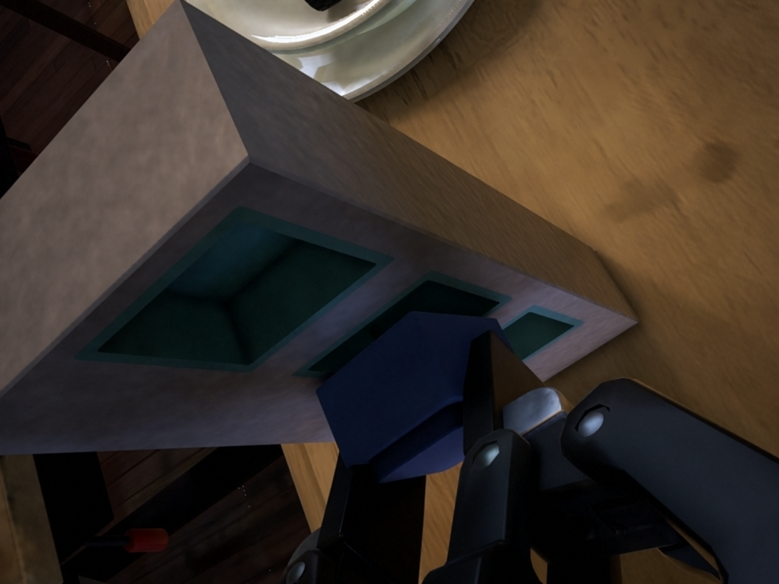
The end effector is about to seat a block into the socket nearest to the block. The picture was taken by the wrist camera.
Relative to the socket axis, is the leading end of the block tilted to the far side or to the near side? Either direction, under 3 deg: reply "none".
none
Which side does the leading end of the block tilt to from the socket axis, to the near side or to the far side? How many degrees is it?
far side, 0.3 deg
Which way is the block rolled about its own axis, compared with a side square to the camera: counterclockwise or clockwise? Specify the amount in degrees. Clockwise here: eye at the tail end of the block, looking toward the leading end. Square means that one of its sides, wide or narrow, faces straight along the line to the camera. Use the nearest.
counterclockwise, 34.1 deg
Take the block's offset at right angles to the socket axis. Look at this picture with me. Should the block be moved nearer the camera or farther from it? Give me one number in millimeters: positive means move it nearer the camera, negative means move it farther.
+6 mm
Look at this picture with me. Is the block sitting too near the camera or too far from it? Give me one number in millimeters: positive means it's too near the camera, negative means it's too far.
-6 mm
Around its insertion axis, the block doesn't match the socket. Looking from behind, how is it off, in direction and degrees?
Counter-clockwise by 8.0°
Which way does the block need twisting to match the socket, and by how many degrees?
Clockwise, 8.0°
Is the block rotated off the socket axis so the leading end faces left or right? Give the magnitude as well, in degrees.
right, 0.7 deg
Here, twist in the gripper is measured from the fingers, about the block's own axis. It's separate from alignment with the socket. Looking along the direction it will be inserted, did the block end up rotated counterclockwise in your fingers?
Yes
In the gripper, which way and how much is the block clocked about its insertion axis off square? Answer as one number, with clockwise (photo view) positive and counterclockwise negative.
-8.6°
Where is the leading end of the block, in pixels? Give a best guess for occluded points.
[407, 353]
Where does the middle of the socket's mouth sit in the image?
[408, 334]
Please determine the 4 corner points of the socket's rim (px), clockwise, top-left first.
[306, 370], [427, 279], [500, 302], [392, 377]
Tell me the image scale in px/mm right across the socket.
4.6
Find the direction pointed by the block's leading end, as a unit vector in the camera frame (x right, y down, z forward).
[-0.39, -0.82, 0.41]
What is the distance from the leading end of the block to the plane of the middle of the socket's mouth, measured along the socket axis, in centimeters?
0.1 cm
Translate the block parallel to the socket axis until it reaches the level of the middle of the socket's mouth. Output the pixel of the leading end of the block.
[404, 347]
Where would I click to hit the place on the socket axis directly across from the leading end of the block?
[410, 340]
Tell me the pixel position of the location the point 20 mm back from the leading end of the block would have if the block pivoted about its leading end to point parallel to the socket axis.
[446, 433]
